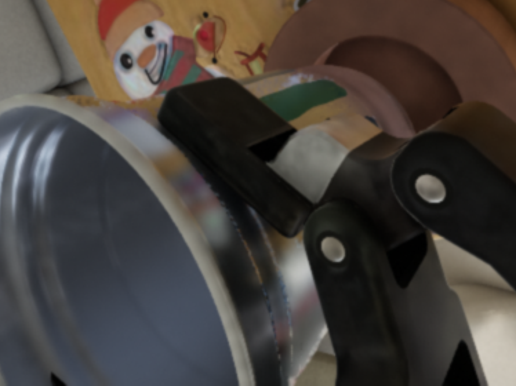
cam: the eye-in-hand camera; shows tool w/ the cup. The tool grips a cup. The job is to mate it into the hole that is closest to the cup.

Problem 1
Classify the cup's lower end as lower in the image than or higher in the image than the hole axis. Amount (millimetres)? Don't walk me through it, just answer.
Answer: 5.8 mm lower

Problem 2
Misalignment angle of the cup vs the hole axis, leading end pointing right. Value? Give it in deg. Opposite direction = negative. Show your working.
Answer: Leading end at (340, 145)
50 mm back along its center line: (270, 192)
If it were straight, that would be at (284, 211)
The difference has a component of 16.4 px left
At about 2.89 px/mm, that's 16.4 / 2.89 = 5.7 mm
Its tail end leans asin(5.7 / 50) = 7° that way, so its leading end points right
Answer: 7

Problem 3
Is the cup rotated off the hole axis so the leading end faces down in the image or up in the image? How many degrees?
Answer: 6° down
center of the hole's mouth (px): (377, 116)
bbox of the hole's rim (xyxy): [302, 35, 466, 192]
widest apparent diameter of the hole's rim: 172 px
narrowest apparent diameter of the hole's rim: 147 px
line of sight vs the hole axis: 28°
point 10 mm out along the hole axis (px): (370, 125)
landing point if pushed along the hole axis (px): (358, 124)
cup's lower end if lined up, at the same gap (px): (361, 137)
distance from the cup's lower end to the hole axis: 10.1 mm
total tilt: 9°
